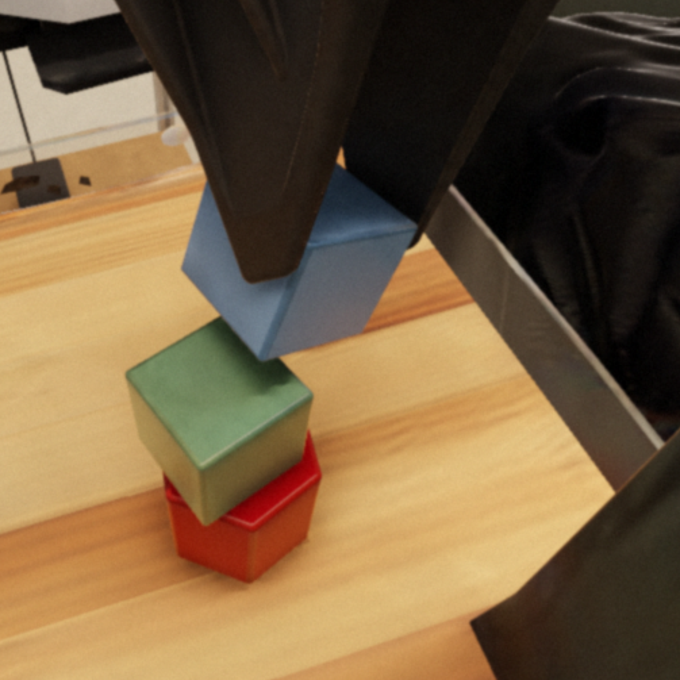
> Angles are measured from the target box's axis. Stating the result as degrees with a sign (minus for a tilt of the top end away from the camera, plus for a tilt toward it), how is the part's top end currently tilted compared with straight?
-14°
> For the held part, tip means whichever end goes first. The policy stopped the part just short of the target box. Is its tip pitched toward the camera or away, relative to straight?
Its tip is pitched toward the camera.
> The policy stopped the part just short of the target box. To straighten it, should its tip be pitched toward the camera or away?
Its tip should be pitched away from the camera.
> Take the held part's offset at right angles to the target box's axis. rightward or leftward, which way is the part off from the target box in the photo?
rightward
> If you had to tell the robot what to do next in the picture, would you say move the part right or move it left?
I'd say move it left.
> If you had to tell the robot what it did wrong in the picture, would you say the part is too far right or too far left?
I'd say it's too far right.
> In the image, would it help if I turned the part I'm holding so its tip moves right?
Yes
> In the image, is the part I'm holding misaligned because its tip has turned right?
No
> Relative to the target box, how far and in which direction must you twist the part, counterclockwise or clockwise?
Twist it 4° counterclockwise.
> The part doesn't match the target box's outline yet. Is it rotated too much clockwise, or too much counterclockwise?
It's rotated too much clockwise.
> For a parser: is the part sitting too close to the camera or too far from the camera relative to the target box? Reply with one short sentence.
It is too far from the camera.
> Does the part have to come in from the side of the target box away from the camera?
Yes
